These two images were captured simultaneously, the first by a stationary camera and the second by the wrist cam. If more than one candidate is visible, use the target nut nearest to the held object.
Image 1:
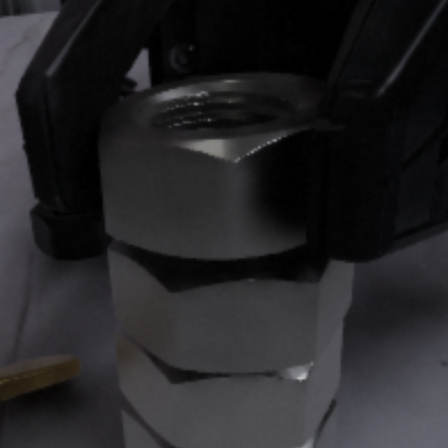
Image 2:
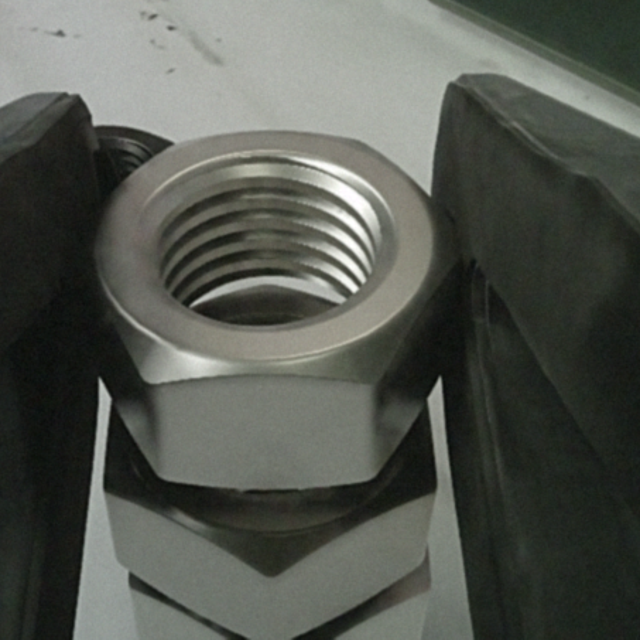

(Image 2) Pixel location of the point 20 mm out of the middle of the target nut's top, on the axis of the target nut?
[263, 186]
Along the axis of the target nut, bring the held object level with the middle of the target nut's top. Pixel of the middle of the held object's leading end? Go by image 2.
[269, 380]
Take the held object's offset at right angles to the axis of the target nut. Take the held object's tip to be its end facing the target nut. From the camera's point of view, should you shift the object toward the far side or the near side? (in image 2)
The near side
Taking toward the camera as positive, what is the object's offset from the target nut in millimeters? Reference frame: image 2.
-1.6 mm
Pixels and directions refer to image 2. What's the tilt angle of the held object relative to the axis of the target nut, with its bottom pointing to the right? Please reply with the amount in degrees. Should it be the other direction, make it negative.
1
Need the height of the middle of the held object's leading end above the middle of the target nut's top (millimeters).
2.7 mm
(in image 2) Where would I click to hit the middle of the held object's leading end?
[269, 356]
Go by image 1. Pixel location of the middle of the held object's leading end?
[217, 210]
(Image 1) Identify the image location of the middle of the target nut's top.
[226, 227]
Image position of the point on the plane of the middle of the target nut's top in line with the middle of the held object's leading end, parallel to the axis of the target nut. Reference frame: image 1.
[218, 233]
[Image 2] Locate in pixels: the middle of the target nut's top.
[266, 397]
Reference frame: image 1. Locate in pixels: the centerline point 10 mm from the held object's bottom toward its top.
[217, 121]
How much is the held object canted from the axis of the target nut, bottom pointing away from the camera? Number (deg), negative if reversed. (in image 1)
1
